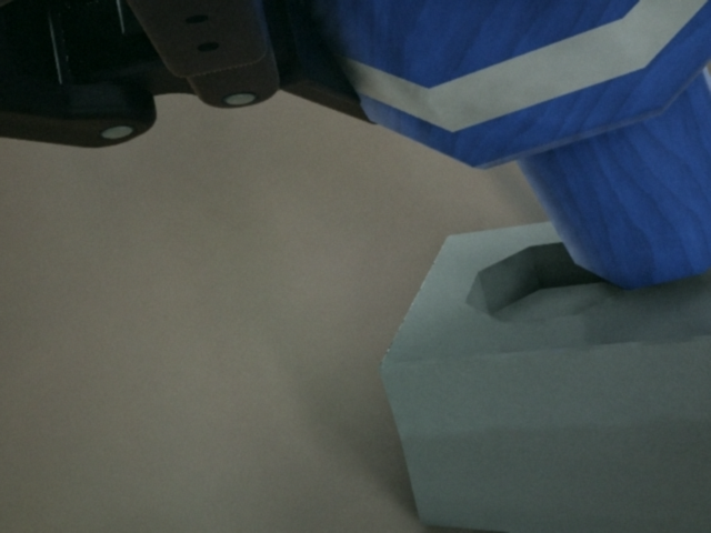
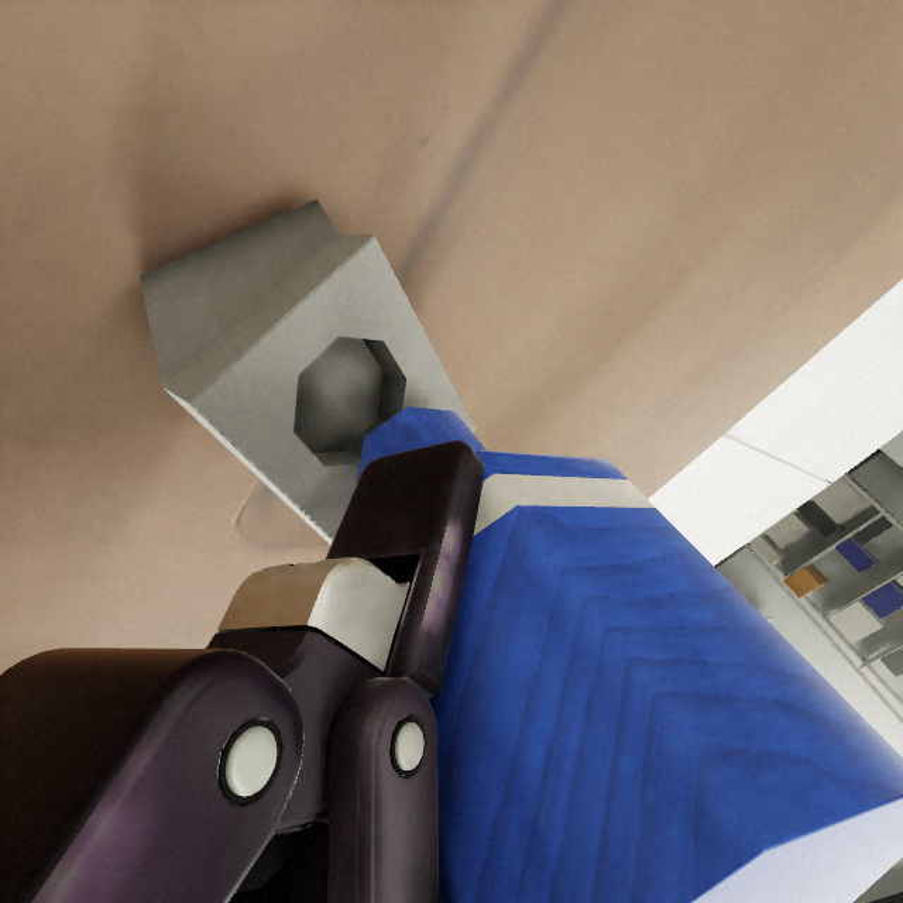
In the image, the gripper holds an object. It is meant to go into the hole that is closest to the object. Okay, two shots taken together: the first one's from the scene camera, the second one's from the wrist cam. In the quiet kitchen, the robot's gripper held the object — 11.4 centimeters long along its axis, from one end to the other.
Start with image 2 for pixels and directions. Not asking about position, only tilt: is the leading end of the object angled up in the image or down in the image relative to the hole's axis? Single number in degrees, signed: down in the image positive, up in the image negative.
-19

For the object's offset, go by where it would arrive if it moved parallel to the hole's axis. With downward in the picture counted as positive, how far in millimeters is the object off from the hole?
+8 mm

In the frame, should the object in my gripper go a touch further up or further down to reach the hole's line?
up

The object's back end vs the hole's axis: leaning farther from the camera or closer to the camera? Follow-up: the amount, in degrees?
closer, 18 deg

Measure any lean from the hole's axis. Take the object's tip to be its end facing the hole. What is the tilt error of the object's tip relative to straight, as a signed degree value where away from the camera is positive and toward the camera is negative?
+18°

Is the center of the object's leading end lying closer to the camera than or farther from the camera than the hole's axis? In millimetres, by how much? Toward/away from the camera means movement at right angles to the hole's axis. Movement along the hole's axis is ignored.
farther, 22 mm

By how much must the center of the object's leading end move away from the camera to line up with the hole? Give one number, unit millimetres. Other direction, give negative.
-22
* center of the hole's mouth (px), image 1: (551, 277)
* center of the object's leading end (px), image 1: (657, 216)
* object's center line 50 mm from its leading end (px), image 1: (568, 23)
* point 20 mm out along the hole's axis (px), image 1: (531, 190)
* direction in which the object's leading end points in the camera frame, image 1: [0.49, 0.60, 0.63]
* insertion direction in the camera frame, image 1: [0.28, 0.89, 0.37]
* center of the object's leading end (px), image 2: (417, 462)
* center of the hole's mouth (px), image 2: (354, 403)
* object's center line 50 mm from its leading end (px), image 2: (484, 579)
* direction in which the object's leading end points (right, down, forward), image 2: [-0.33, -0.48, 0.81]
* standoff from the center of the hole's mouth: 10 mm
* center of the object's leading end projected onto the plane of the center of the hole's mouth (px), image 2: (396, 452)
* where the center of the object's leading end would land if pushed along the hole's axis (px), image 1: (665, 260)
